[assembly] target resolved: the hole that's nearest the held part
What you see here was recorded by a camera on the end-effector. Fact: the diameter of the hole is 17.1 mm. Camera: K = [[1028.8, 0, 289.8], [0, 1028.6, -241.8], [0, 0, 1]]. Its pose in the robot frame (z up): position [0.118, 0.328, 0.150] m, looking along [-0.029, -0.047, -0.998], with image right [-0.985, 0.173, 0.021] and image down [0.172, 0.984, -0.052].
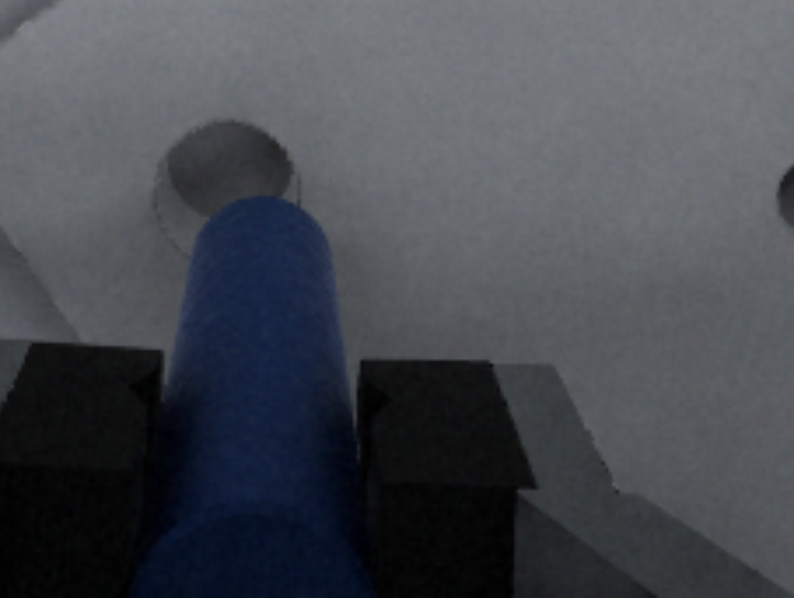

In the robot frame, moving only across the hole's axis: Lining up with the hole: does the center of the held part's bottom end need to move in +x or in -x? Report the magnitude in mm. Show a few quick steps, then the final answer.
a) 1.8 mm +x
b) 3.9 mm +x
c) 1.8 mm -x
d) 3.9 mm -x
Move right ≈ -4.4 mm, along [-0.97, 0.23, 0.00]
Move away from the camera ≈ -1.4 mm, along [0.23, 0.97, 0.00]
x: -4.4 × -0.97 + -1.4 × 0.23 = 3.9 mm
=> b
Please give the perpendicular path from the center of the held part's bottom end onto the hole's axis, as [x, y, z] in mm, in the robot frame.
[4.0, -2.4, 0.0]
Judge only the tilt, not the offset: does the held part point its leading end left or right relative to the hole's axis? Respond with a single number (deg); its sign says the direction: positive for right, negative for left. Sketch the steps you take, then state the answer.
Leading end at (261, 267)
30 mm back along its center line: (256, 441)
If it were straight, that would be at (258, 439)
The difference has a component of 2.3 px left
At about 12.94 px/mm, that's 2.3 / 12.94 = 0.2 mm
Its tail end leans asin(0.2 / 30) = 0° that way
=> 0
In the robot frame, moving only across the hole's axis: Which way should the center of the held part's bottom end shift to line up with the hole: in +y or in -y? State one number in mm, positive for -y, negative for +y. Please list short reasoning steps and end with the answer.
Move right ≈ -4.4 mm, along [-0.97, 0.23, 0.00]
Move away from the camera ≈ -1.4 mm, along [0.23, 0.97, 0.00]
y: -4.4 × 0.23 + -1.4 × 0.97 = -2.4 mm
=> +2.4
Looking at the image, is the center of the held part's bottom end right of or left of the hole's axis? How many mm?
Right, 4.4 mm
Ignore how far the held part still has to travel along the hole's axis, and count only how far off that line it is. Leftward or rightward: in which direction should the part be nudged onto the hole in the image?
Leftward
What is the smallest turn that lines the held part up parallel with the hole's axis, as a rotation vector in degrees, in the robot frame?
[0, 0, 0]
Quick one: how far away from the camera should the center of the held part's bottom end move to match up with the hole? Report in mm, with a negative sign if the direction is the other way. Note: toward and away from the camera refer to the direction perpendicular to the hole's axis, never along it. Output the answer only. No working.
-1.4
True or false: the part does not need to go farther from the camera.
True
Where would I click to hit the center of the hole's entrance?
(227, 195)
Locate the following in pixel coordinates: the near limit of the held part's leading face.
(265, 194)
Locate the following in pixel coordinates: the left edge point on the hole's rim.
(154, 191)
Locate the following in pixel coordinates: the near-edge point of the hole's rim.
(231, 121)
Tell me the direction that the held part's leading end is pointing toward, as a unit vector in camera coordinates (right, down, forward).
[-0.01, 0.05, 1.00]
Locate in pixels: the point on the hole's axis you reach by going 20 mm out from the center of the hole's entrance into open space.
(219, 267)
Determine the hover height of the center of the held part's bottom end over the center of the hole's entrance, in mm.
16.3 mm
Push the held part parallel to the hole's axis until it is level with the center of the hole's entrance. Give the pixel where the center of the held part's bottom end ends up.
(262, 208)
